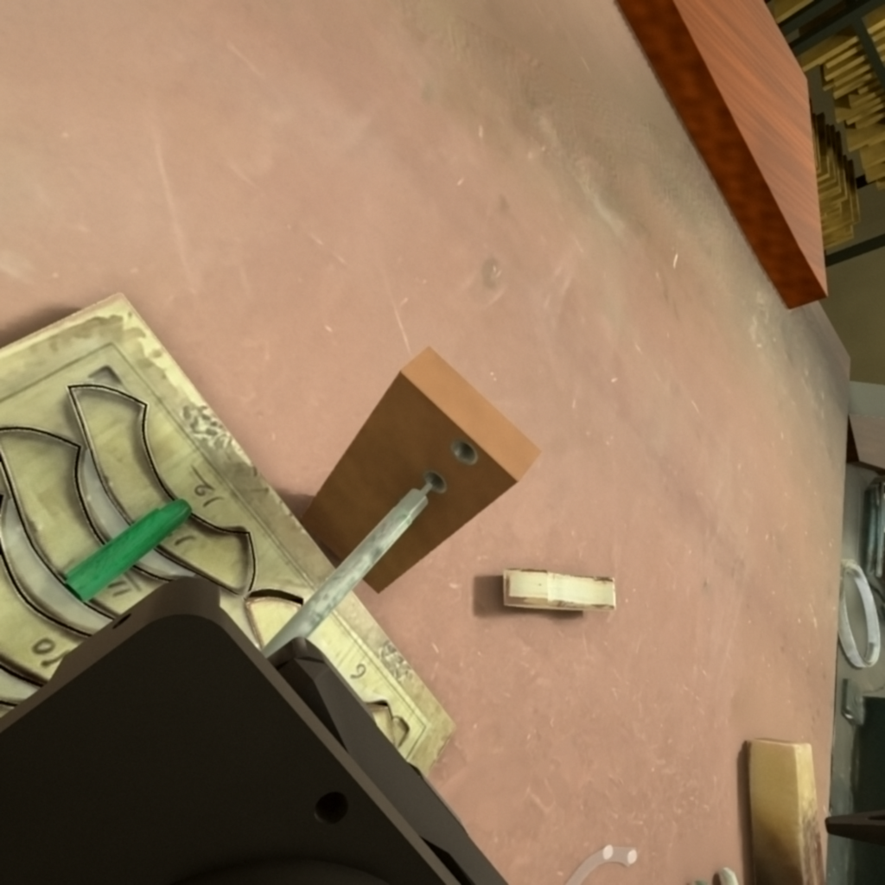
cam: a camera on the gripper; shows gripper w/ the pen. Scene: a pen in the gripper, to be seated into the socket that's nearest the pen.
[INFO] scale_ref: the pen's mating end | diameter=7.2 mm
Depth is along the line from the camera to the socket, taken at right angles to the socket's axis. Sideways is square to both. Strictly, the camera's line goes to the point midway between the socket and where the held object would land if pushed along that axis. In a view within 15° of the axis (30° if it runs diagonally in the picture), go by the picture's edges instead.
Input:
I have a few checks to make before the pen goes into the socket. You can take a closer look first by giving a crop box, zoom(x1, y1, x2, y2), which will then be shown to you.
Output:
zoom(360, 460, 460, 560)
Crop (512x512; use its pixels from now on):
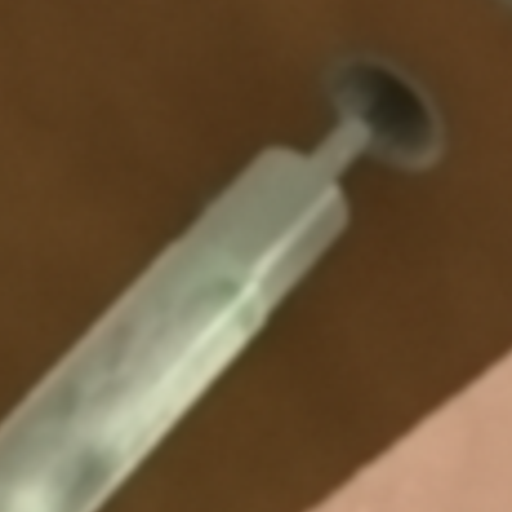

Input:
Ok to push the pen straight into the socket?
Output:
Yes. It's lined up and straight, so slide it straight in.

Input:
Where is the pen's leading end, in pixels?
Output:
(362, 124)

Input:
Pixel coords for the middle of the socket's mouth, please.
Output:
(381, 111)

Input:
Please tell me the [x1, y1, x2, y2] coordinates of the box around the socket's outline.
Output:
[331, 63, 432, 158]

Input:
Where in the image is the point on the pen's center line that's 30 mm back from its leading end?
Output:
(88, 422)

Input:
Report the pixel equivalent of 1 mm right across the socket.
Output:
14.9

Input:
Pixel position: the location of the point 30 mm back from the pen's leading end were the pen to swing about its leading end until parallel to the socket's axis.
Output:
(95, 418)

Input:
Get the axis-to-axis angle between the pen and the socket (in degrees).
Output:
2 degrees
